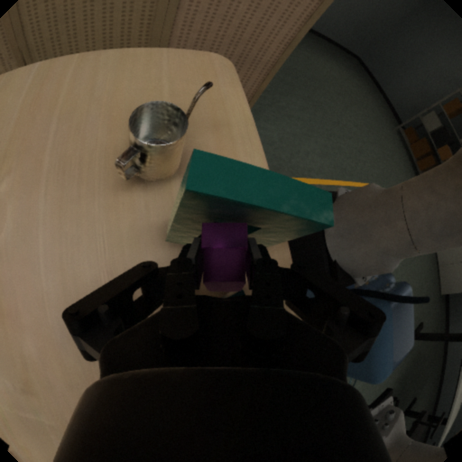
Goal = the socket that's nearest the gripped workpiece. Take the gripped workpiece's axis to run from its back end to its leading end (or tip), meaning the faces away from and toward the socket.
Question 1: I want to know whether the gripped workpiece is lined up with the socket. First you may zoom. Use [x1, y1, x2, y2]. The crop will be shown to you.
[140, 200, 280, 340]
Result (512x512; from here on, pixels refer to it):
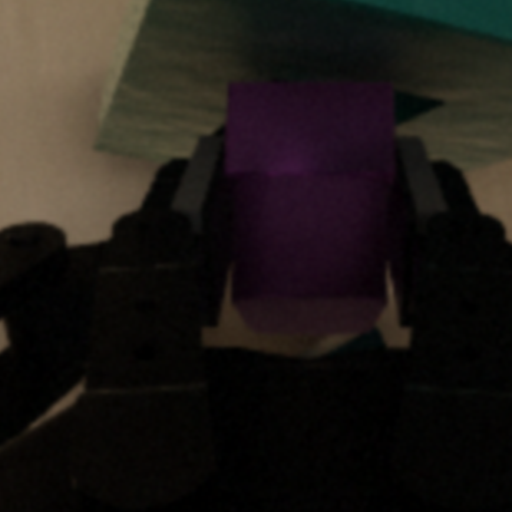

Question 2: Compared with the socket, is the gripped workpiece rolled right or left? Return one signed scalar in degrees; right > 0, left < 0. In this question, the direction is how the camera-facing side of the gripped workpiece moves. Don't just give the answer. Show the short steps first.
Across its leading end, its midline runs from (241, 140) to (379, 141)
Matched to the socket, that would run from (243, 132) to (374, 148)
So it's rolled about 20° left
Answer: -20

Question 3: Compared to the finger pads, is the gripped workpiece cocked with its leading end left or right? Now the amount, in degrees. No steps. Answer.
0 degrees

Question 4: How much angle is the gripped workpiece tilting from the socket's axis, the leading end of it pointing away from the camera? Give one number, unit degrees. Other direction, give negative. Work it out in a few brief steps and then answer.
If it were straight, the gripped workpiece would be seen about 77° from end-on
It's seen about 70° from end-on
Its back end leans 77 - 70 = 7° toward the camera, so its leading end points away from the camera
Answer: 7

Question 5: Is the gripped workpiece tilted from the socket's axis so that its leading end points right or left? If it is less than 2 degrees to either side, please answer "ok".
Left

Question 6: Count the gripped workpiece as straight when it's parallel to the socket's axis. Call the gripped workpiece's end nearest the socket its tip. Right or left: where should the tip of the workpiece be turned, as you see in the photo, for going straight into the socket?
right

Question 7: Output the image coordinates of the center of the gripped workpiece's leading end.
(310, 140)

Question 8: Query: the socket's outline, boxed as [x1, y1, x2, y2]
[210, 68, 448, 156]

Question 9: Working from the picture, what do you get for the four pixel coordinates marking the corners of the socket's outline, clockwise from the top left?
(210, 135), (284, 68), (448, 101), (332, 156)

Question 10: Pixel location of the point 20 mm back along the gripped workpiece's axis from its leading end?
(310, 229)

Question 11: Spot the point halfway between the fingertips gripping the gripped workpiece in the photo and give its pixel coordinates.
(310, 194)

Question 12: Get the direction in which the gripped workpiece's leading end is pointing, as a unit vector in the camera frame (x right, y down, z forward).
[-0.01, -0.93, 0.38]

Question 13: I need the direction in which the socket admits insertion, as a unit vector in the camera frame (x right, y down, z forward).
[0.09, -0.96, 0.26]

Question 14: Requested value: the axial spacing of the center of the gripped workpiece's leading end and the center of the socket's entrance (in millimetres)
7.7

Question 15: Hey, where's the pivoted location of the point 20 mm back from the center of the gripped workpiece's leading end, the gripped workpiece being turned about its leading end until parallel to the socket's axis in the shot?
(301, 231)

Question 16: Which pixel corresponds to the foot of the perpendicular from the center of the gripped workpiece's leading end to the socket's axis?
(310, 152)

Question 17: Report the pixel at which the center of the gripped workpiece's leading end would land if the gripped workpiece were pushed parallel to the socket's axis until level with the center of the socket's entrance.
(314, 107)
